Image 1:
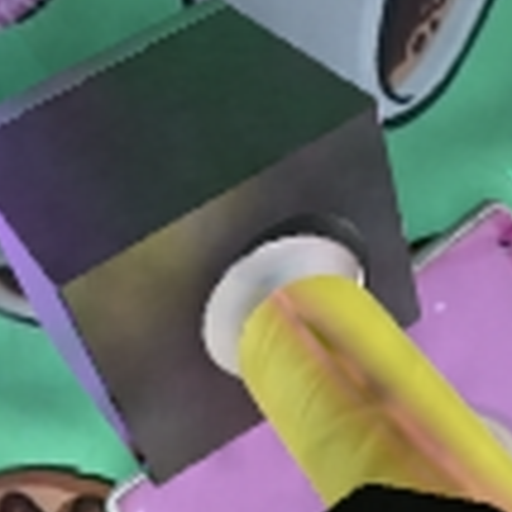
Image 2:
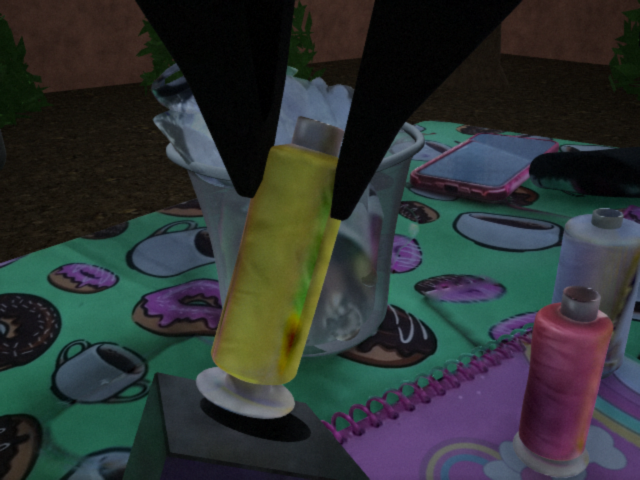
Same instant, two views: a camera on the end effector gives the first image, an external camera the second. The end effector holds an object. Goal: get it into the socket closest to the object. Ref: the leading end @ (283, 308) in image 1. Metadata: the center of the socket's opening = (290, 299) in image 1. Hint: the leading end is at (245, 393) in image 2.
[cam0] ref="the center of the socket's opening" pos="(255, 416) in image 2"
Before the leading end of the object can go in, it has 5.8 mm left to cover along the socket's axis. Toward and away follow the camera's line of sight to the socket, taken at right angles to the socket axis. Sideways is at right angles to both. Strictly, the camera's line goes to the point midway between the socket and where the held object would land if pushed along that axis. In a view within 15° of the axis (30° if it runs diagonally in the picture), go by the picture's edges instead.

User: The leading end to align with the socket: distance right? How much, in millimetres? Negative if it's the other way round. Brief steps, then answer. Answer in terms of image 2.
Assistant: Leading end at (245, 393), socket at (255, 416)
Gap along the axis ≈ 5.8 mm
Pushed straight in, it lands at (237, 418)
Its miss has a component of 17.0 px left
Scale that way ≈ 4.31 px/mm
Offset = 17.0 / 4.31 = 3.9 mm
Answer: +3.9
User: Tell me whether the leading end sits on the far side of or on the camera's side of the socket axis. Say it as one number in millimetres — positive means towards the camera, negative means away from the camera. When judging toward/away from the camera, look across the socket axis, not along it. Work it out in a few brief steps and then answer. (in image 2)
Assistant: Image 2: leading end at (245, 393), socket at (255, 416)
Image 1: leading end at (283, 308), socket at (290, 299)
Let g be the gap along the axis, d the offset away from image 2's camera, and s the offset to the right in image 2
s ≈ -3.9 mm
In image 2 it looks 4.1 mm out along the axis: 0.96 g + 0.29 d = 4.1
In image 1 it looks 1.5 mm across the axis (down is positive): -0.79 d + 0.61 s = 1.5
Solving: g = 5.8 mm, d = -4.9 mm
Answer: +4.9
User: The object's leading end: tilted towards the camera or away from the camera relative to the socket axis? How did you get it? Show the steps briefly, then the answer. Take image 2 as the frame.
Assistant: If it were straight, the object would be seen about 75° from end-on
It's seen about 66° from end-on
Its tail end leans 75 - 66 = 9° towards the camera, so its leading end points away from the camera
Answer: Away
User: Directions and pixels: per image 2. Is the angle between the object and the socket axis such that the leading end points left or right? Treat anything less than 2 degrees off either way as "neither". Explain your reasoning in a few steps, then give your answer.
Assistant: Leading end at (245, 393)
50 mm back along its center line: (305, 182)
If it were straight, that would be at (309, 184)
The difference has a component of 3.7 px left
At about 4.48 px/mm, that's 3.7 / 4.48 = 0.8 mm
Its tail end leans asin(0.8 / 50) = 1° that way, so its leading end points right
Answer: neither
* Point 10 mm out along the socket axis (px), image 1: (330, 336)
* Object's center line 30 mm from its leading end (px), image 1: (390, 448)
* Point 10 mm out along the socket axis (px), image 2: (268, 376)
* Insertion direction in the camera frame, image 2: [-0.29, 0.96, -0.02]
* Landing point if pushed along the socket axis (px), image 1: (260, 286)
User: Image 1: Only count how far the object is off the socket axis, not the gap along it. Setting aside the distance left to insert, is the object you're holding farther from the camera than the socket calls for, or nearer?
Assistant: Nearer
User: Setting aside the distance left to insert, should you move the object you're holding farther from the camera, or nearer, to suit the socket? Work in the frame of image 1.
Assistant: Farther
